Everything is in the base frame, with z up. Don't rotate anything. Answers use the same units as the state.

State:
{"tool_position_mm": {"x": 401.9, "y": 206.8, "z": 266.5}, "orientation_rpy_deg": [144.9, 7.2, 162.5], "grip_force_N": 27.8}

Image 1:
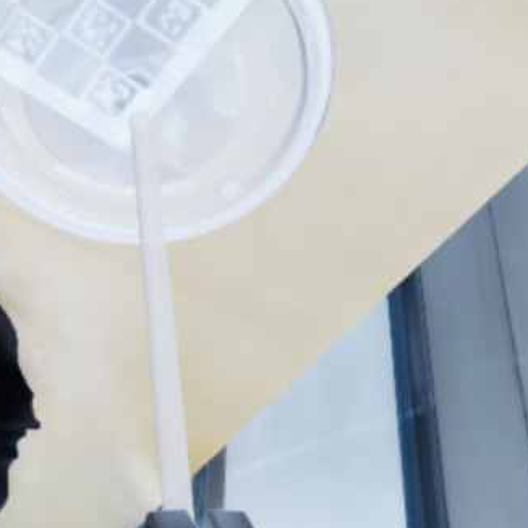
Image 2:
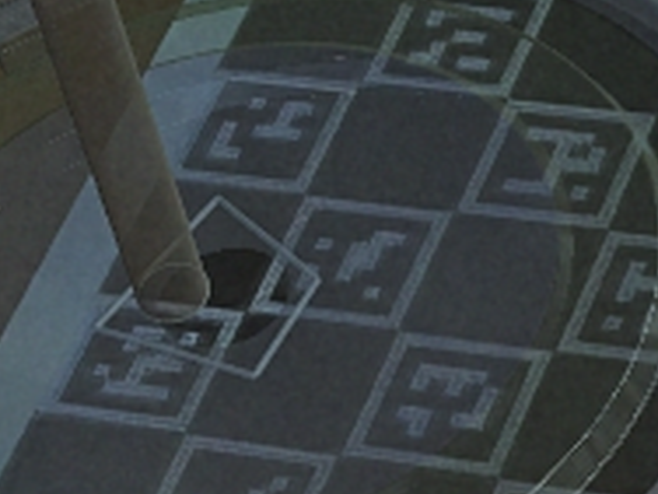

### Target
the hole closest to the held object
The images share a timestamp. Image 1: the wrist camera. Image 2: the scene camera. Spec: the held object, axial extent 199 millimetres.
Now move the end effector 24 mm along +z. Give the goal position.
{"x": 401.9, "y": 206.8, "z": 290.5}
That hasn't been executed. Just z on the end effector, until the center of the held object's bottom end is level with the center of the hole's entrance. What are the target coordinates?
{"x": 401.9, "y": 206.8, "z": 262.3}
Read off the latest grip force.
27.8 N
